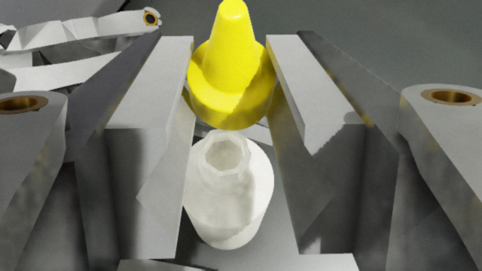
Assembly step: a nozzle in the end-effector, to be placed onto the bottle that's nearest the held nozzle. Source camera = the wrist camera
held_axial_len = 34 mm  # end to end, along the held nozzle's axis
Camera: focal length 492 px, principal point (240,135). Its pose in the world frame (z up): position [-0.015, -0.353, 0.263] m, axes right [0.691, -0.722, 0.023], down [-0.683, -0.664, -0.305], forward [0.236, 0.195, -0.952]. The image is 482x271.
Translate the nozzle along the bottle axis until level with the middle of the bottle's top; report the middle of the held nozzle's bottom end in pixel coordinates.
(230,132)
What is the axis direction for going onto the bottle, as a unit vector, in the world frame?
[0.00, 0.00, -1.00]
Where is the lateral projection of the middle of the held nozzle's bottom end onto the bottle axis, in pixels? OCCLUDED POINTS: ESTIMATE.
(223,116)
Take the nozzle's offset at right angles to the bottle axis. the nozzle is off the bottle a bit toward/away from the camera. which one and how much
away, 5.9 mm
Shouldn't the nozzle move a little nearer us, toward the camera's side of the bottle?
Yes
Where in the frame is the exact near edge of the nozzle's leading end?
(231,132)
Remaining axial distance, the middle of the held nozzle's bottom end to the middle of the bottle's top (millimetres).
29.7 mm
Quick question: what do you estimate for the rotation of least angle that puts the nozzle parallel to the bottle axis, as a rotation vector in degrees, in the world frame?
[3, -4, 0]
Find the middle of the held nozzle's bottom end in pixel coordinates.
(231,94)
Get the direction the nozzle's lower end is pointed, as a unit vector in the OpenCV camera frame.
[-0.03, 0.38, 0.92]
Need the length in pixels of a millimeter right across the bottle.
3.4
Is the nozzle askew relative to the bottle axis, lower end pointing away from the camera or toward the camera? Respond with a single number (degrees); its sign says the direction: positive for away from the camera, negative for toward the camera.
-4.6
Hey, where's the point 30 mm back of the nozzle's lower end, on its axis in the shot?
(232,20)
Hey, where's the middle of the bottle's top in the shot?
(224,151)
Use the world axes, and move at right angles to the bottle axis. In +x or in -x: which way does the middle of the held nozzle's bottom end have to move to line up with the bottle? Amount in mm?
-x, 5.6 mm
